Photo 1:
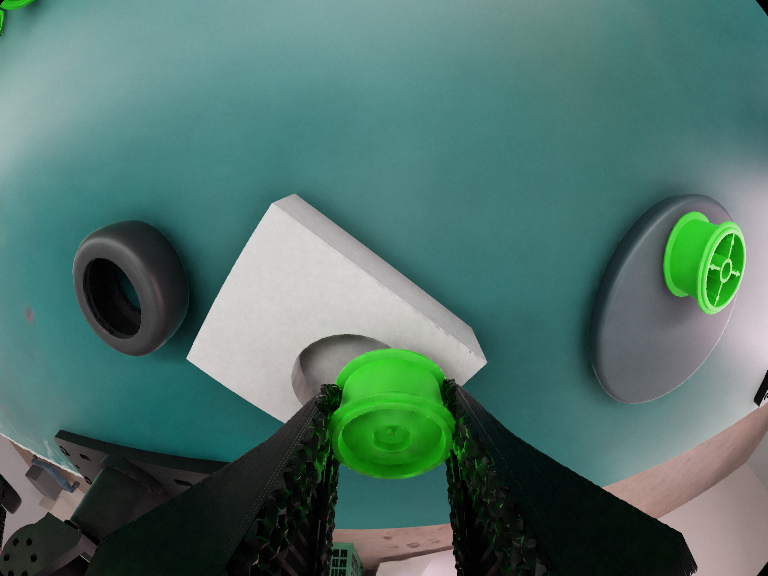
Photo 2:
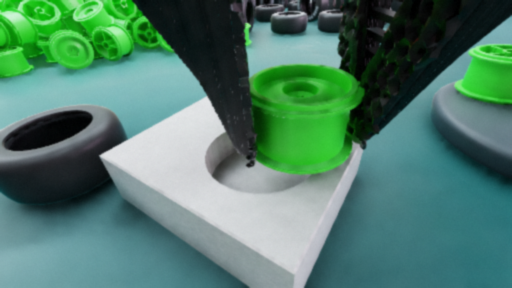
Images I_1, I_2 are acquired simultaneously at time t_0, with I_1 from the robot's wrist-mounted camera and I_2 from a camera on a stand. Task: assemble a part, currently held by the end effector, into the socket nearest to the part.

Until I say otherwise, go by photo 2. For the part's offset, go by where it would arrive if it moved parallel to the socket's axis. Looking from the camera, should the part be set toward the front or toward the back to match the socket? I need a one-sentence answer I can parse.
It should be set toward the front.

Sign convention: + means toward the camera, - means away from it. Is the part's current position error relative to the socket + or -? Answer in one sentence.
The error is -.

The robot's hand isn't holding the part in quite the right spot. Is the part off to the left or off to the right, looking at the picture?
It's off to the right.

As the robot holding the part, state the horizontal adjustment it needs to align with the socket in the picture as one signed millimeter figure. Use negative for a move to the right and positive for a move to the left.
+12.2 mm

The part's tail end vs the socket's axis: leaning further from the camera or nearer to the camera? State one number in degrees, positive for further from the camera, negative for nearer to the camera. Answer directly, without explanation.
0

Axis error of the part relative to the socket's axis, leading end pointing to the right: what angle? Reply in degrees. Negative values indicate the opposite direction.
0
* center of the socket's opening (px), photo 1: (351,386)
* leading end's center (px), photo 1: (391,392)
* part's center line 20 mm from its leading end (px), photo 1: (391,441)
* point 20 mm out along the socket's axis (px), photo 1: (345,433)
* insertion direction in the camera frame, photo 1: [0.00, -0.38, 0.92]
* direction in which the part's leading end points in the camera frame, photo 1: [0.01, -0.38, 0.92]
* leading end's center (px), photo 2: (297,142)
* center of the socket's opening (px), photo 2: (261,151)
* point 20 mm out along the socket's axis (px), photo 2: (258,97)
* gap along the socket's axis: 0.24 cm
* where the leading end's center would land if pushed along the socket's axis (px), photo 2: (296,148)
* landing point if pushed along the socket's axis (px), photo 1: (391,387)
